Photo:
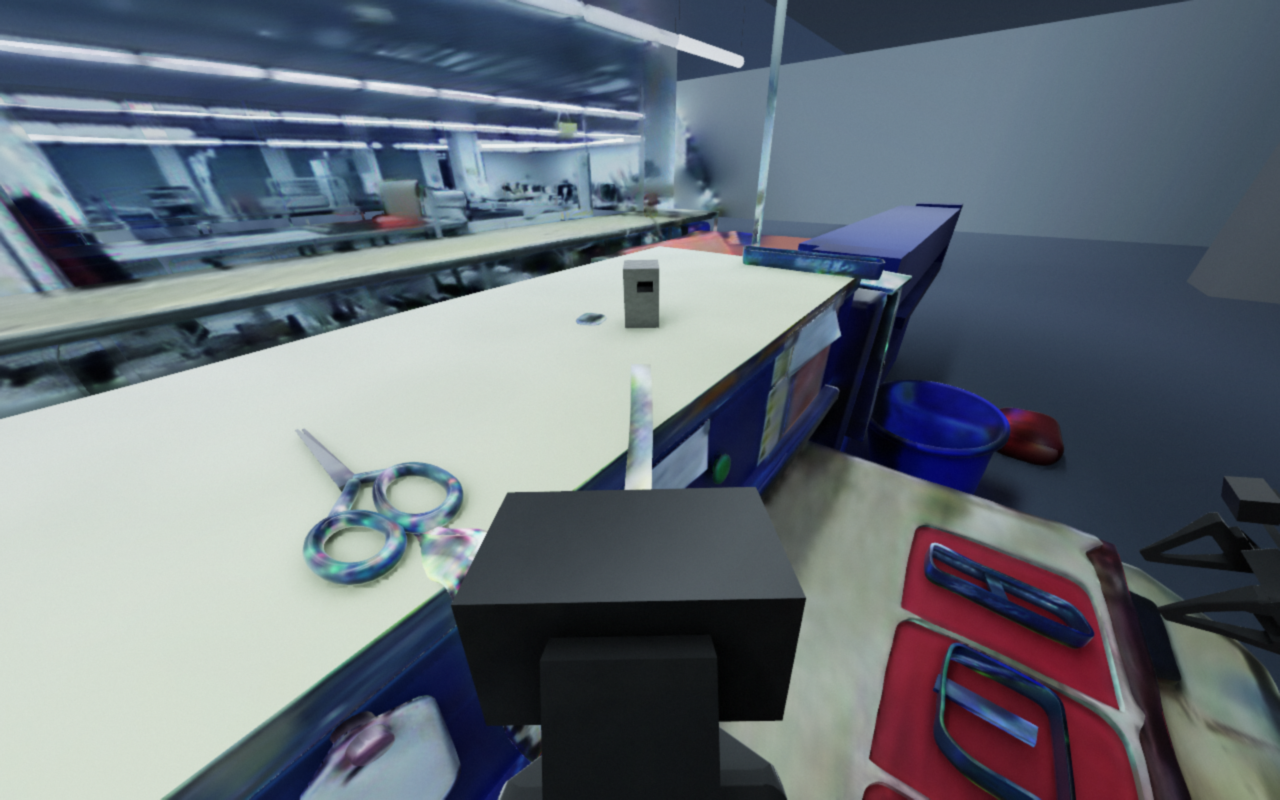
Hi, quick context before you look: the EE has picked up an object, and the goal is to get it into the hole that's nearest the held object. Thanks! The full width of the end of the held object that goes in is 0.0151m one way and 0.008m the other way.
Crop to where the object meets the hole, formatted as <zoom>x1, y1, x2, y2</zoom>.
<zoom>550, 250, 760, 460</zoom>
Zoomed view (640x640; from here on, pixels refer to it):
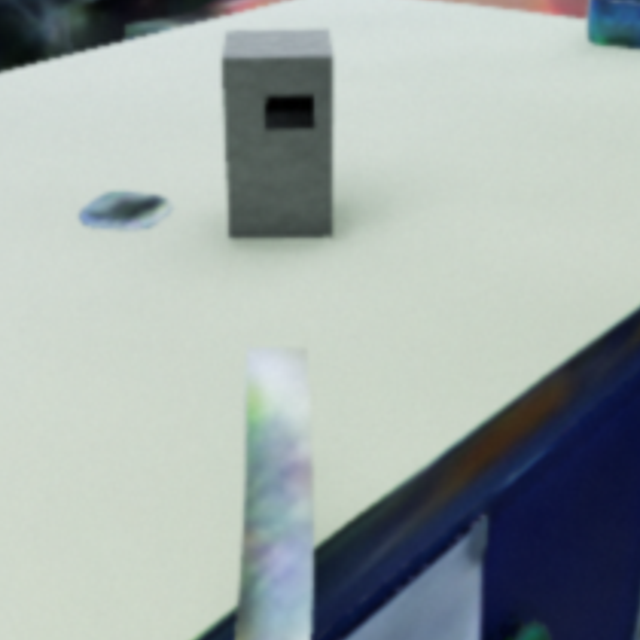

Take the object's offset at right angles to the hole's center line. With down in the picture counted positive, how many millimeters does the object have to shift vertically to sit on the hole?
-5 mm

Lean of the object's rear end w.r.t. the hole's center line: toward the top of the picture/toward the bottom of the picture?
down
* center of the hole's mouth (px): (290, 112)

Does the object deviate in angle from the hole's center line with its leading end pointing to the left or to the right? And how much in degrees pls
left, 0.9°
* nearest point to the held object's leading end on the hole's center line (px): (297, 341)
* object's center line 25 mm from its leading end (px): (277, 427)
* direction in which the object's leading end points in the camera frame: [-0.01, -0.71, 0.71]
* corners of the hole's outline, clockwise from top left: (264, 96), (315, 95), (315, 128), (265, 129)

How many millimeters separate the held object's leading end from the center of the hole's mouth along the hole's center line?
Can't tell exactly when looking along the axis: about 181 to 233 mm. A side view would settle it.
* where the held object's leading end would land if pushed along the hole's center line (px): (276, 124)

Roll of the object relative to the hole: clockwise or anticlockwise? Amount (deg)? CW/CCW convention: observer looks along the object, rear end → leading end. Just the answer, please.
clockwise, 6.1°
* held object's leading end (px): (275, 359)
